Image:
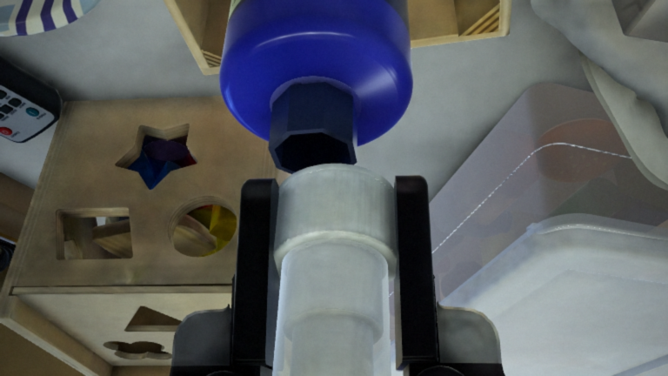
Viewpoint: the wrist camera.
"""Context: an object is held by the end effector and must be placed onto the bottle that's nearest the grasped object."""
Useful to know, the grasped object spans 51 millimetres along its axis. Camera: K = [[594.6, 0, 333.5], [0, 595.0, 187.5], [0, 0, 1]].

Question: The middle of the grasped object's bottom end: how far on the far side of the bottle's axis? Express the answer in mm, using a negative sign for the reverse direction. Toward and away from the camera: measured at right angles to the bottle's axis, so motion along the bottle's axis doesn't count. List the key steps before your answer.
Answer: Leading end at [336, 202], bottle at [313, 155]
Gap along the axis ≈ 15.2 mm
Pushed straight on, it lands at [337, 148]
Its miss has a component of 7.7 px toward the camera
Scale that way ≈ 2.41 px/mm
Offset = 7.7 / 2.41 = 3.2 mm
So: -3.2

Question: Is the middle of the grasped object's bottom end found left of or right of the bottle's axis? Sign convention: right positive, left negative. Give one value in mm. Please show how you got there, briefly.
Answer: Leading end at [336, 202], bottle at [313, 155]
Gap along the axis ≈ 15.2 mm
Pushed straight on, it lands at [337, 148]
Its miss has a component of 23.8 px right
Scale that way ≈ 4.11 px/mm
Offset = 23.8 / 4.11 = 5.8 mm
So: 5.8

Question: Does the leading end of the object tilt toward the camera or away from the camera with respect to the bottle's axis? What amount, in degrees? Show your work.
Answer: If it were straight, the object would be seen about 59° from end-on
It's seen about 53° from end-on
Its back end leans 59 - 53 = 6° toward the camera, so its leading end points away from the camera
So: away, 6°

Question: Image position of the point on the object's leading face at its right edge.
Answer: [397, 205]

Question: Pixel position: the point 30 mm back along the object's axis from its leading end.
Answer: [333, 324]

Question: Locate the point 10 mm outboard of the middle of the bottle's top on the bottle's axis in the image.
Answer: [312, 190]

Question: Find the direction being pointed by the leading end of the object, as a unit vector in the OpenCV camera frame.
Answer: [0.02, -0.78, 0.62]
